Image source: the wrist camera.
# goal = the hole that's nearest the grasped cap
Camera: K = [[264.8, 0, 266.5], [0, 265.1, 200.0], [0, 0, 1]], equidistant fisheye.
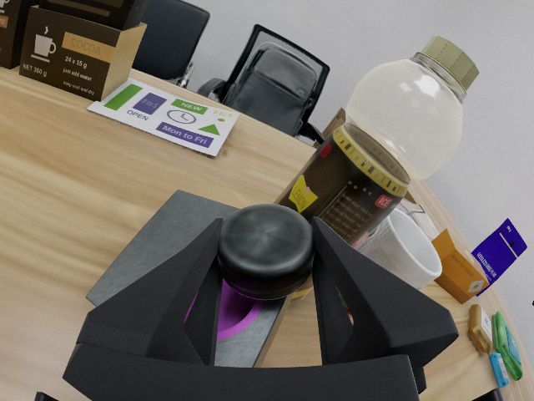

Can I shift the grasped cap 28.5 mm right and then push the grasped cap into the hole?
Not yet. That move goes the wrong way. Tilt the grasped cap's back end 2 degrees left and 4 degrees toward the camera, pivoting on its leading end. Move the grasped cap 28.5 mm left. Then slide it straight in.
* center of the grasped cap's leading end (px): (266, 260)
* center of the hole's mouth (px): (209, 287)
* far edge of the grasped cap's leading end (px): (255, 228)
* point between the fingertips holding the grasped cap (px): (267, 227)
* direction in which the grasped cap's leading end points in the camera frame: [0.01, 0.78, 0.63]
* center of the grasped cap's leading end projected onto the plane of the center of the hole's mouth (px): (266, 272)
